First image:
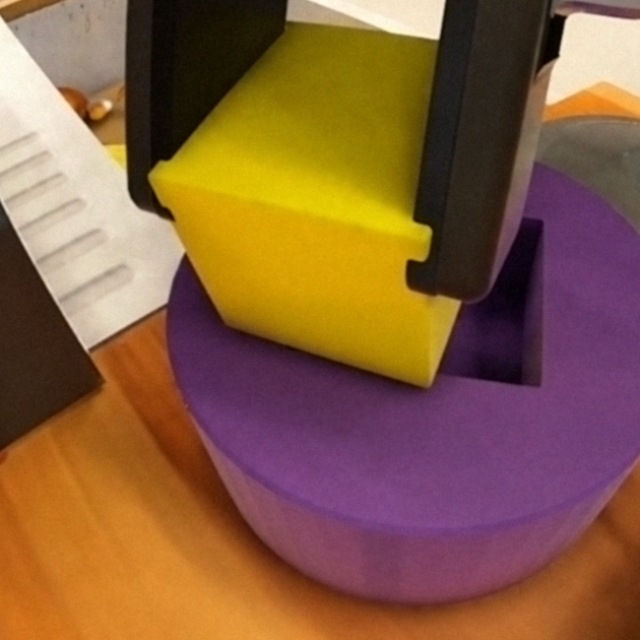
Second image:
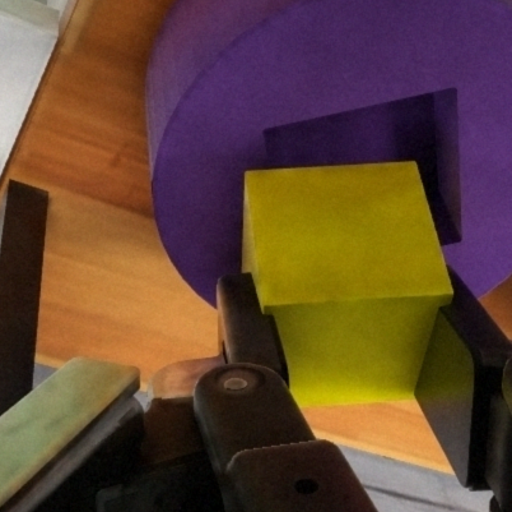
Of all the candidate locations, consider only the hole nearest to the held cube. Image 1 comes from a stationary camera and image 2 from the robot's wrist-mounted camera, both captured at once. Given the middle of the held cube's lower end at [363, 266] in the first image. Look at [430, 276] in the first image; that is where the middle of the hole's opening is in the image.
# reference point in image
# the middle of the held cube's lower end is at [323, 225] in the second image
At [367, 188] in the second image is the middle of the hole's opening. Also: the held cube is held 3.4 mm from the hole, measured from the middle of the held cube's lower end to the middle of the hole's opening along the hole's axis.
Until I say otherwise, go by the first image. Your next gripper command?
Swing the held cube's tail end 4° right and 10° away from the camera, pivoting on its leading end. Roll it 10° counterclockwise, as seen from its tail end. Shift the held cube 9.4 mm right and 1.9 mm away from the camera. Then slide it straight in.
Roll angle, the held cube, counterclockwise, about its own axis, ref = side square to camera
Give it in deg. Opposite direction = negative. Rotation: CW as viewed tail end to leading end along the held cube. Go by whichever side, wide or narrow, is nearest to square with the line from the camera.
-30
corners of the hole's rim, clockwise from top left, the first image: [346, 192], [543, 220], [541, 388], [285, 349]
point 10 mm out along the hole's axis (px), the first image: [435, 223]
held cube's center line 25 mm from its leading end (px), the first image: [341, 127]
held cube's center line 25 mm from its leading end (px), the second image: [345, 339]
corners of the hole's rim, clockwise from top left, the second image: [261, 129], [457, 86], [462, 242], [289, 277]
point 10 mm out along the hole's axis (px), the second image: [379, 222]
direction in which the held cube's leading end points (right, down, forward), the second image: [-0.07, -0.78, 0.62]
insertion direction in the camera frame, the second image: [-0.08, -0.65, 0.75]
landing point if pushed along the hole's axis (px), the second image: [320, 213]
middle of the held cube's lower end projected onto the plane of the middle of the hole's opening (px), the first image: [364, 283]
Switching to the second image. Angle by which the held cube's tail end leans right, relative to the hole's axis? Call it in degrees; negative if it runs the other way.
-4
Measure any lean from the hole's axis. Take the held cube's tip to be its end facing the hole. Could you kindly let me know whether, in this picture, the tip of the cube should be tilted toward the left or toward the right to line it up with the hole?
The tip should be tilted toward the left.
